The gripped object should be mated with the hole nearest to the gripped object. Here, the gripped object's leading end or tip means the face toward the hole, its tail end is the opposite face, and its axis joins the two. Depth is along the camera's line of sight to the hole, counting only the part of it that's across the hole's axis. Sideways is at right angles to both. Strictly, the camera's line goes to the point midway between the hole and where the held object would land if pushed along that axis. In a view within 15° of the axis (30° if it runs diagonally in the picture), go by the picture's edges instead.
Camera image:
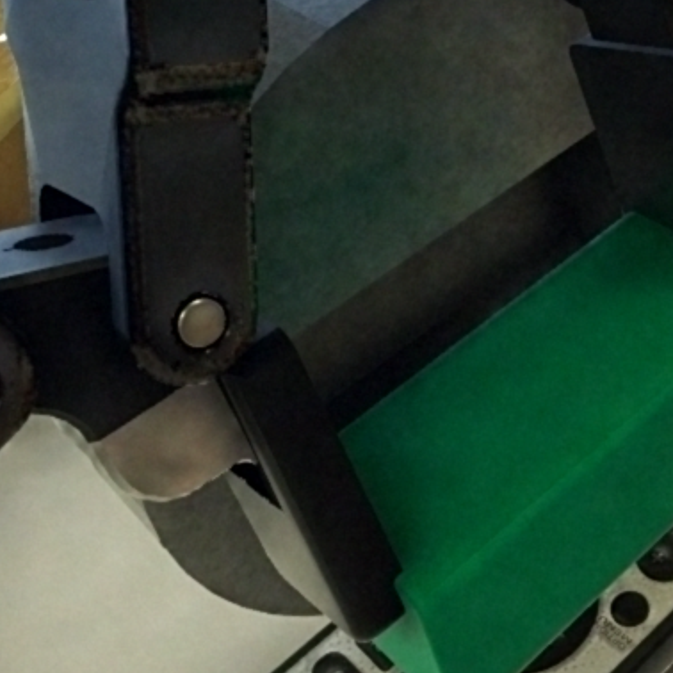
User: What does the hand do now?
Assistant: Move the gripped object 8.8 mm up in the image and 9.7 mm farther from the camera. Then push it straight in.
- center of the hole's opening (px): [470, 303]
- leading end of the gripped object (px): [486, 392]
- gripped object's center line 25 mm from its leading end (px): [624, 491]
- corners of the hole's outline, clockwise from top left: [265, 355], [611, 117], [628, 263], [320, 500]
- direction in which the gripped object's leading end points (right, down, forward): [-0.69, -0.38, 0.62]
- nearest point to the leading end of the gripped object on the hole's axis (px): [557, 361]
